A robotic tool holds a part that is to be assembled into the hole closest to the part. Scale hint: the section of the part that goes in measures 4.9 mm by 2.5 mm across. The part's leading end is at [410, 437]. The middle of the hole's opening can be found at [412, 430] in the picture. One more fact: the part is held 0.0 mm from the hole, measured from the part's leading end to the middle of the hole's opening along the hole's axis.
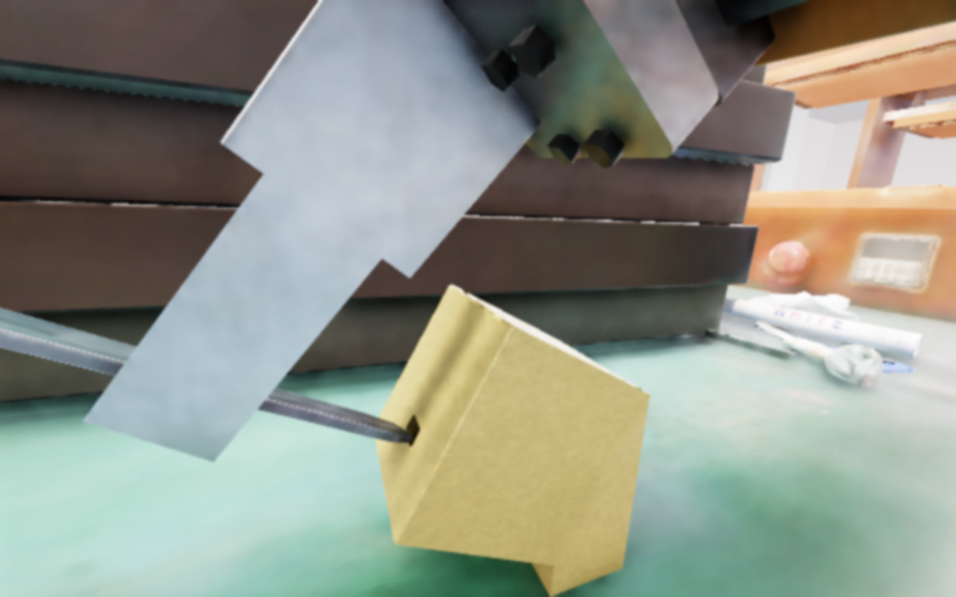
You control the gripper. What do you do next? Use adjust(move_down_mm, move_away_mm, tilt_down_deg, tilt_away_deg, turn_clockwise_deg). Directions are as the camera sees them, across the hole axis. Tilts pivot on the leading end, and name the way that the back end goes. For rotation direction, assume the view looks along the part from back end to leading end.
adjust(-1.5, 0.3, -1, 0, -1)

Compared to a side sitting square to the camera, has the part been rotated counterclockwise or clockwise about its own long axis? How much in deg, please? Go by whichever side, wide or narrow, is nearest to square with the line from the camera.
clockwise, 29°

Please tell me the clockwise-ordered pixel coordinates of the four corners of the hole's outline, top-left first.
[413, 412], [420, 430], [410, 448], [404, 429]

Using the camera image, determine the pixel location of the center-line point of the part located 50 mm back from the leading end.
[104, 356]

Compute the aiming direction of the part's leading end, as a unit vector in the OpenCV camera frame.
[0.80, 0.41, 0.43]

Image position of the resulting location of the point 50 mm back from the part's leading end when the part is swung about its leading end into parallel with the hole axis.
[107, 352]

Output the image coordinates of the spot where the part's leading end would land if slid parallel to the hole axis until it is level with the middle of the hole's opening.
[410, 437]

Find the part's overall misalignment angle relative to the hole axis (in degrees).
1°
